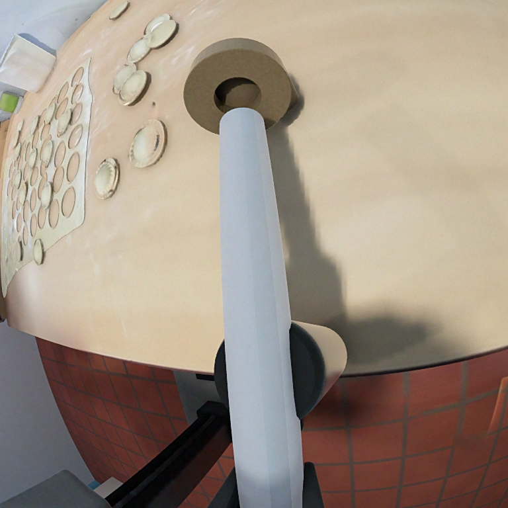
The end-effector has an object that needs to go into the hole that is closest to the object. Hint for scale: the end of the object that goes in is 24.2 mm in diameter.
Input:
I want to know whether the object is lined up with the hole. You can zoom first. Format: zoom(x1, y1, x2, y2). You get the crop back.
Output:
zoom(90, 30, 340, 280)
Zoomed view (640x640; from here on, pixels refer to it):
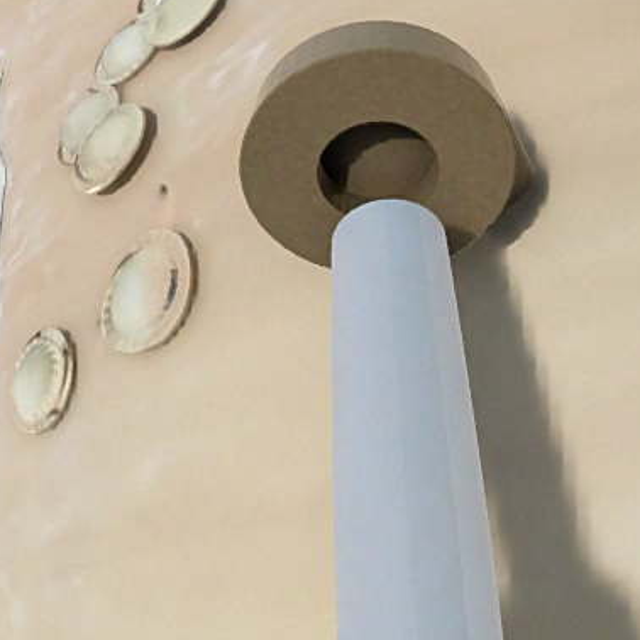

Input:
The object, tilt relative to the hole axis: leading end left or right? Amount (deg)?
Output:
Left, 1°

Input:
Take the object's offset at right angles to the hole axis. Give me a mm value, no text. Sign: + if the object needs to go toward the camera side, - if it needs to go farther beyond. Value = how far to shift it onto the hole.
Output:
4.1

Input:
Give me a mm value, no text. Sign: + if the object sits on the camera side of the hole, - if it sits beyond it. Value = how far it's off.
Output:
-4.1

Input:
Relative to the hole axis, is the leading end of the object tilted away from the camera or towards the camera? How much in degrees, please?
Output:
Towards, 3°
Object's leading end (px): (388, 242)
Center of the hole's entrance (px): (378, 173)
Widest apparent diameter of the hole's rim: 123 px
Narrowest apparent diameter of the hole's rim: 99 px
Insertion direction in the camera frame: [-0.06, -0.91, 0.42]
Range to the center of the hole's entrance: 16.3 cm

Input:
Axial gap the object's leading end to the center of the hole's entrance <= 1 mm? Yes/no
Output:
No
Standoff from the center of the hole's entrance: 23.6 mm
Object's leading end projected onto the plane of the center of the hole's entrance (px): (385, 187)
